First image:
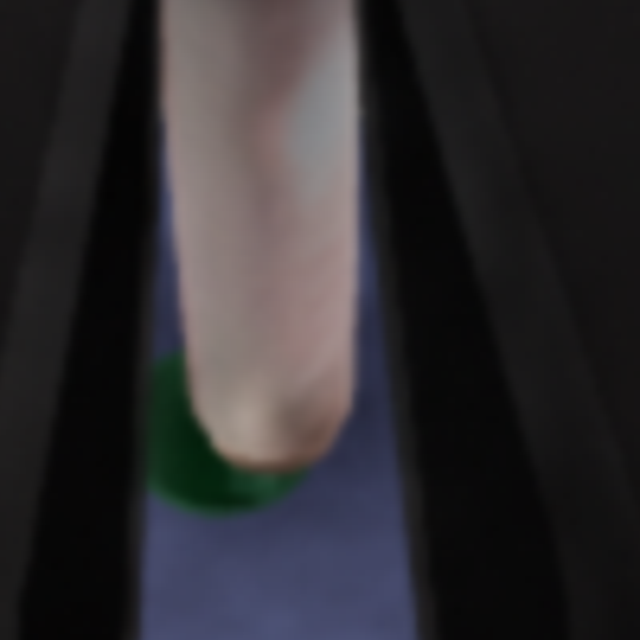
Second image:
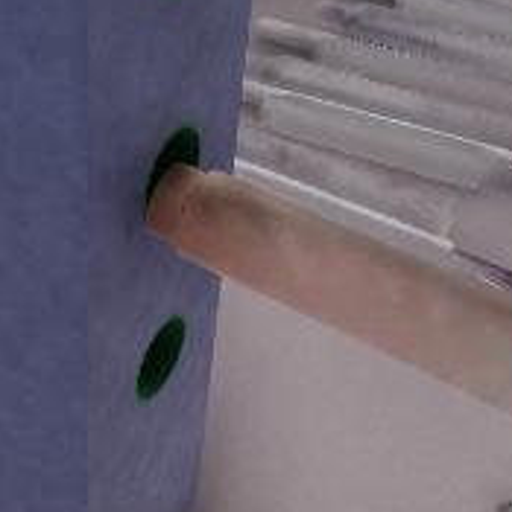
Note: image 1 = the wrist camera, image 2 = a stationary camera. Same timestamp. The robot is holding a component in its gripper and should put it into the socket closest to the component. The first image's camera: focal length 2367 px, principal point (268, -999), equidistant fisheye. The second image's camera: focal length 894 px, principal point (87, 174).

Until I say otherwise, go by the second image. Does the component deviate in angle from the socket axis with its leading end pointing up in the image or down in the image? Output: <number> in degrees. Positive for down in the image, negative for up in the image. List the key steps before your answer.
Leading end at (166, 197)
30 mm back along its center line: (411, 310)
If it were straight, that would be at (416, 295)
The difference has a component of 15.4 px down in the image
At about 9.63 px/mm, that's 15.4 / 9.63 = 1.6 mm
Its back end leans asin(1.6 / 30) = 3° that way, so its leading end points up in the image
=> -3

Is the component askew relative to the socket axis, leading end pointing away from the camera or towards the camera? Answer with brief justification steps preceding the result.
If it were straight, the component would be seen about 66° from end-on
It's seen about 69° from end-on
Its back end leans 69 - 66 = 3° away from the camera, so its leading end points towards the camera
=> towards

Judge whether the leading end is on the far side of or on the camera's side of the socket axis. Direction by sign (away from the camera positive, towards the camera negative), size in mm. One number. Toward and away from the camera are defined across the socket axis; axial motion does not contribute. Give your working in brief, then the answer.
The second image: leading end at (166, 197), socket at (173, 176)
The first image: leading end at (272, 418), socket at (221, 427)
Let g be the gap along the axis, d the offset away from the second image's camera, and s the offset downward in the second image
s ≈ 2.7 mm
In the second image it looks 0.1 mm out along the axis: 0.91 g + 0.4 d - 0.01 s = 0.1
In the first image it looks 3.6 mm across the axis (right is positive): -0.63 d + 0.77 s = 3.6
Solving: g = 1.2 mm, d = -2.4 mm
=> -2.4
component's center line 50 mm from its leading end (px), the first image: (258, 18)
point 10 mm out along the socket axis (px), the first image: (215, 374)
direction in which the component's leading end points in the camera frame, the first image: [0.02, 0.87, 0.49]
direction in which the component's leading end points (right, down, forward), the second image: [-0.81, -0.38, 0.44]
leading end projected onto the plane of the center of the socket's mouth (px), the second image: (157, 194)
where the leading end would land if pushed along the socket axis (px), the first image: (273, 424)
